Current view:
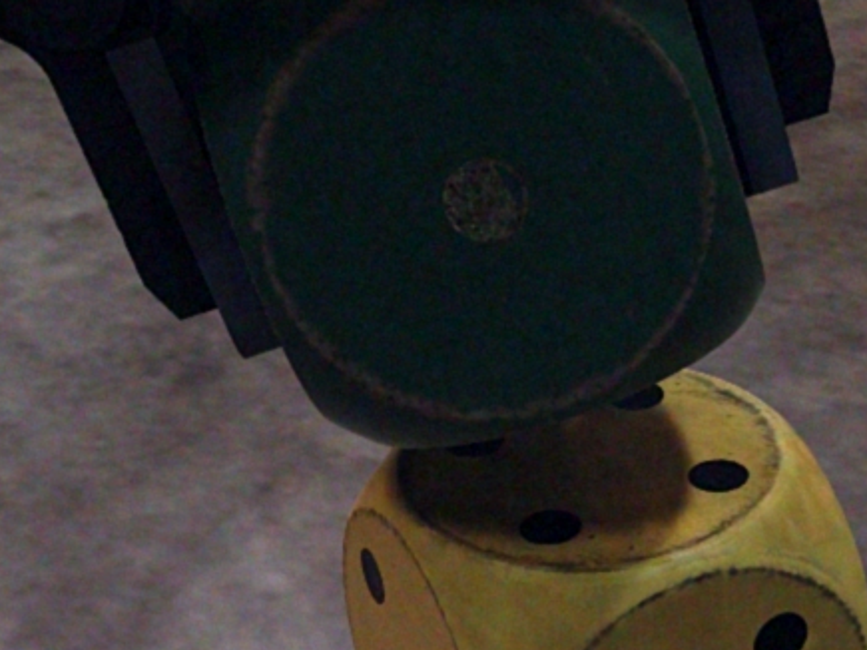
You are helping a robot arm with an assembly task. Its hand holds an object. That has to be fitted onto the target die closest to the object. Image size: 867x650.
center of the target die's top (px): [594, 458]
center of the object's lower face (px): [556, 360]
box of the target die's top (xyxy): [385, 356, 800, 574]
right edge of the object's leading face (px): [764, 295]
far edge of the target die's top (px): [587, 356]
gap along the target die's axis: 14.2 mm
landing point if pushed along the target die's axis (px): [563, 469]
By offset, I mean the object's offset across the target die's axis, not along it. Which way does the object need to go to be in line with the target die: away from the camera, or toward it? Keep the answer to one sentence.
It needs to go away from the camera.
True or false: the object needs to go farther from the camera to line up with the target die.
True
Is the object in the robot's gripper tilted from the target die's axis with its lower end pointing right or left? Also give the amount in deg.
14 degrees right
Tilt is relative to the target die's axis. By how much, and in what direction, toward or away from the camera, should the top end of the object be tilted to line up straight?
13° toward the camera
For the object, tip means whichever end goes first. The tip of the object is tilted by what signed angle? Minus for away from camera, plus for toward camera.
+13°
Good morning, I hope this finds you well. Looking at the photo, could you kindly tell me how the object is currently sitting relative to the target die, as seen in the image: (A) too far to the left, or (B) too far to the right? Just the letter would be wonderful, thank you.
A
